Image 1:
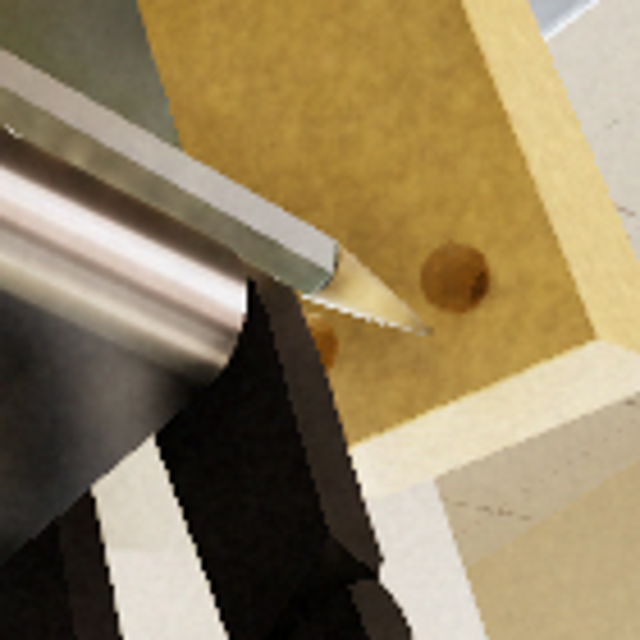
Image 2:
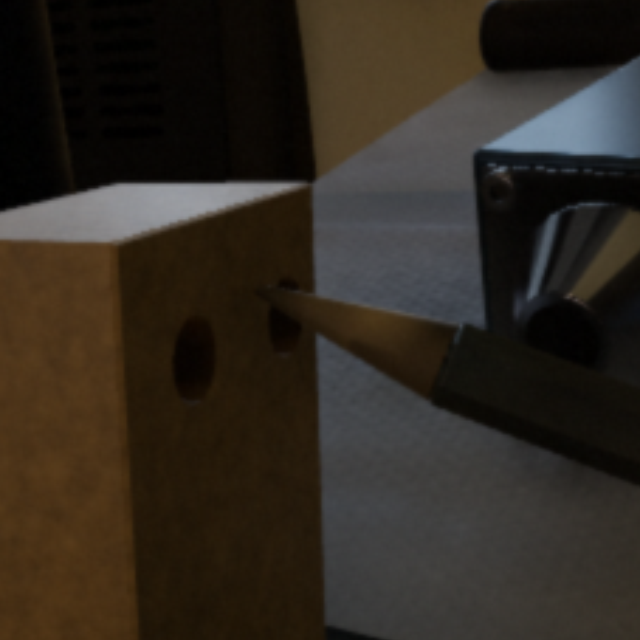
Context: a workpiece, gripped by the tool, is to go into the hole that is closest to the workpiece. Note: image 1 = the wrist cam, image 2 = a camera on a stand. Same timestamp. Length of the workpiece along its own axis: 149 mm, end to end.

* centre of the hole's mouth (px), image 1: (454, 278)
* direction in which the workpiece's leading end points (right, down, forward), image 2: [-0.88, -0.36, 0.32]
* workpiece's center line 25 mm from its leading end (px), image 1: (248, 230)
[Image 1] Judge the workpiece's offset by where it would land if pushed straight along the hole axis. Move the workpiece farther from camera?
Yes
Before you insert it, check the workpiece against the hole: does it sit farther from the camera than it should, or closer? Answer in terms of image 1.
Closer
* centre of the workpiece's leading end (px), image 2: (256, 289)
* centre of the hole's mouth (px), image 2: (195, 360)
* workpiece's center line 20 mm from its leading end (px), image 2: (492, 379)
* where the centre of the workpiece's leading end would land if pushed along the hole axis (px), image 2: (207, 287)
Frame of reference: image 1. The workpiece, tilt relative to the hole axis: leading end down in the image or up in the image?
down
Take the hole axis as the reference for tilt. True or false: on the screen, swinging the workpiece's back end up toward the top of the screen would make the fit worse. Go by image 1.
True
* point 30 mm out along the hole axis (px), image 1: (311, 222)
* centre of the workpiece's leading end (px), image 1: (429, 333)
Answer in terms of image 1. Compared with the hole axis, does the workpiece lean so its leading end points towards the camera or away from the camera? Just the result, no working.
towards
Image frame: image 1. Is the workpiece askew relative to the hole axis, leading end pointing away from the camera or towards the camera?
towards
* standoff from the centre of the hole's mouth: 5 mm
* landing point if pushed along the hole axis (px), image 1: (450, 340)
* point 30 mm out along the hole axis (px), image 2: (565, 389)
